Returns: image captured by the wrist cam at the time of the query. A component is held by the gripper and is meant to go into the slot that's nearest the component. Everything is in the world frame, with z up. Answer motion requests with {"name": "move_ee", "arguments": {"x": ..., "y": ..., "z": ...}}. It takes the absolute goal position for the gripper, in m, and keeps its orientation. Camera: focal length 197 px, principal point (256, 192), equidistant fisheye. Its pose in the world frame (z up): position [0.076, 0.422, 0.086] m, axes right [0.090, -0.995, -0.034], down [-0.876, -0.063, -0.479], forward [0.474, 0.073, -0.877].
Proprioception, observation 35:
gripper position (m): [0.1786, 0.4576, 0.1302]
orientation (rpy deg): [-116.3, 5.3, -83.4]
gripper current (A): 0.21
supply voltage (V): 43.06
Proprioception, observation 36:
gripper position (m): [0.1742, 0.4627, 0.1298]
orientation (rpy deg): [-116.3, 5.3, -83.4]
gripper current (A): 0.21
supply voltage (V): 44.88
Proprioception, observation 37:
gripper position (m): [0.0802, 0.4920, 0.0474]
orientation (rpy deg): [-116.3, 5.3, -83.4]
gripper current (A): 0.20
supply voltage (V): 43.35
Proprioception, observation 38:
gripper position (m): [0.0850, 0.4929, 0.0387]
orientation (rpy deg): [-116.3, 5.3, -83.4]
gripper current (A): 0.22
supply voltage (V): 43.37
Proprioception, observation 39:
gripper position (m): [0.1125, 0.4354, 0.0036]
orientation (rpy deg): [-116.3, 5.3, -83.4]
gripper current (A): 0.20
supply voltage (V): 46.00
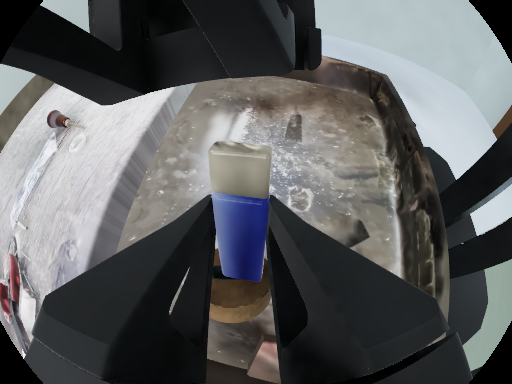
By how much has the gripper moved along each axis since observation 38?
[0.0275, -0.0575, -0.0351]
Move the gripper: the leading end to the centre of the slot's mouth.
{"name": "move_ee", "arguments": {"x": 0.1131, "y": 0.4442, "z": -0.0044}}
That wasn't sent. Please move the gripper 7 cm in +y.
{"name": "move_ee", "arguments": {"x": 0.1125, "y": 0.5054, "z": 0.0036}}
